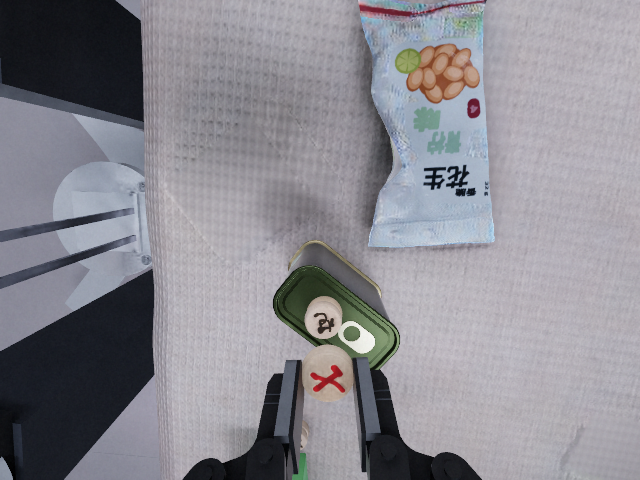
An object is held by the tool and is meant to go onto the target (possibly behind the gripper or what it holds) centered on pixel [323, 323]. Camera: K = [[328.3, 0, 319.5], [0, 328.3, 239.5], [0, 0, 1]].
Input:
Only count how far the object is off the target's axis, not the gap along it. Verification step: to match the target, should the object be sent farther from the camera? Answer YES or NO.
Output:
YES
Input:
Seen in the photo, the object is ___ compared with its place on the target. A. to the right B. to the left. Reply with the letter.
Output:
A
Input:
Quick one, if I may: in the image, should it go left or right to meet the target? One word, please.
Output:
left
